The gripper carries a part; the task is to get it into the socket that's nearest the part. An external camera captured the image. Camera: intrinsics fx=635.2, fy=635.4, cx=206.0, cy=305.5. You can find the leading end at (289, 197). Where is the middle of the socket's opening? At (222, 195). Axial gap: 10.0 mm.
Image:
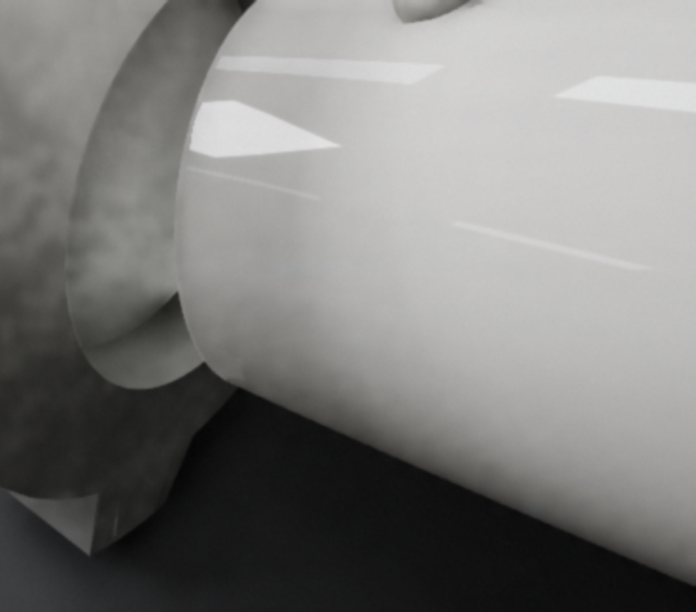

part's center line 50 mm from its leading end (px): (614, 245)
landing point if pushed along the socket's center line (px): (242, 180)
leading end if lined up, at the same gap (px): (270, 214)
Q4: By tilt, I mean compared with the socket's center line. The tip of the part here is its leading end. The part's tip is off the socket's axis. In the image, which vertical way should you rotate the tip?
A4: Up
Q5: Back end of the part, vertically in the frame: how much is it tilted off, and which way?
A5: 10°, up
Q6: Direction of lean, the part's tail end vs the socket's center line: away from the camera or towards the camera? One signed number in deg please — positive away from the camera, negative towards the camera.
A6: -4
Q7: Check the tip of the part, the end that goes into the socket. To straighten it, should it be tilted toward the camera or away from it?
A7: Toward the camera
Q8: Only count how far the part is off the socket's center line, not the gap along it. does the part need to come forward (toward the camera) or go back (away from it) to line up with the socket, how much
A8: forward, 5 mm
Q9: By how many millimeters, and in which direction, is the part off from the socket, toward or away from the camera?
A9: 5 mm away from the camera
